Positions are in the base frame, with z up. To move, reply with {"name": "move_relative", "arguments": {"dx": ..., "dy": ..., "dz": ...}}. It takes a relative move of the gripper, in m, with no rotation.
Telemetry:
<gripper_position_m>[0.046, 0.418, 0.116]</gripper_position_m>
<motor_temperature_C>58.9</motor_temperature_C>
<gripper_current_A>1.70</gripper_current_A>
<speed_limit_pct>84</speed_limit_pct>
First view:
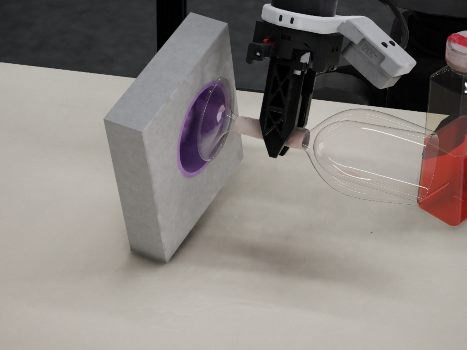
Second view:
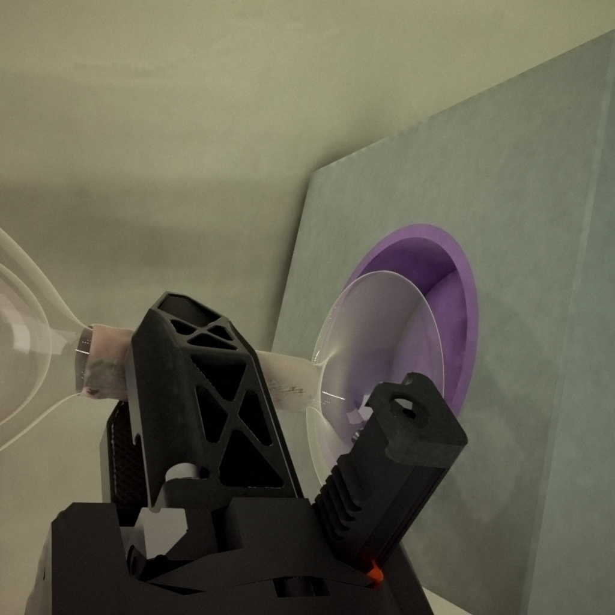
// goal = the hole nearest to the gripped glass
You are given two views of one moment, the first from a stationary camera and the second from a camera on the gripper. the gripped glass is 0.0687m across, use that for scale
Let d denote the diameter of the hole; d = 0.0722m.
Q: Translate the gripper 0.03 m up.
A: {"name": "move_relative", "arguments": {"dx": 0.000, "dy": 0.000, "dz": 0.030}}
